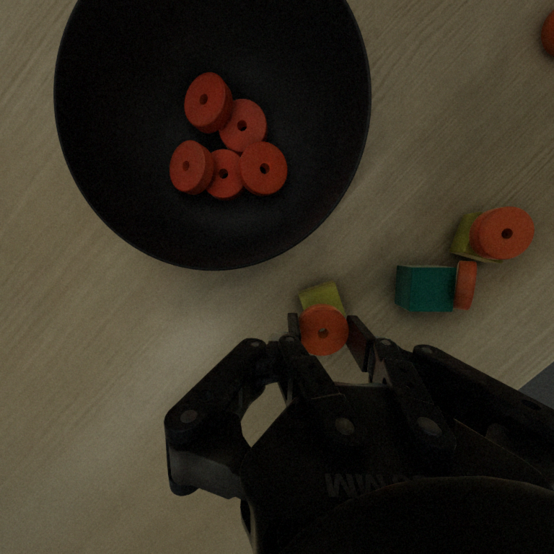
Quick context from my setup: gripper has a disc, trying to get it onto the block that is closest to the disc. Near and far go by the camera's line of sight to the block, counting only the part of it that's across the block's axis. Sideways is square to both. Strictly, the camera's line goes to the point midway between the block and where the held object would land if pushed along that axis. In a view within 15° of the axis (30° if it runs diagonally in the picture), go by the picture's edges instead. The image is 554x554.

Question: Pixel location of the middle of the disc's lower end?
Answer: (320,326)
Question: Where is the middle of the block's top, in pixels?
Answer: (322,304)
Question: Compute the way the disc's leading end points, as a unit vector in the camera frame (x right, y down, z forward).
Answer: [0.00, -0.23, 0.97]
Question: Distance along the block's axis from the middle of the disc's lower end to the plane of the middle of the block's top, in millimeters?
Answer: Unclear from this far: probably 12 to 32 mm. A closer look would help.
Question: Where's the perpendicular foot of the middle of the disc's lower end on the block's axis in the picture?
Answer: (326,311)
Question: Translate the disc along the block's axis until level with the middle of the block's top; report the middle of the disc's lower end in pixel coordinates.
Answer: (317,318)
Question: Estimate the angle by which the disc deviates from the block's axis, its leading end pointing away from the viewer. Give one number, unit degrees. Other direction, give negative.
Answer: -7
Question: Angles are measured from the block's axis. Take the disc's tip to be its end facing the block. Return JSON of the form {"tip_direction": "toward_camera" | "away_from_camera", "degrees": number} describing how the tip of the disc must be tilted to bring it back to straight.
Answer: {"tip_direction": "away_from_camera", "degrees": 7}
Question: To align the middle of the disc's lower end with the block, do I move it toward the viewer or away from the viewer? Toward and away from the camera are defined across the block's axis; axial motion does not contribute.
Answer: toward
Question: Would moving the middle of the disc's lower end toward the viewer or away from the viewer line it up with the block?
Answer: toward
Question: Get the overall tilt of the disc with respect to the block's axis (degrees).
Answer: 7 deg
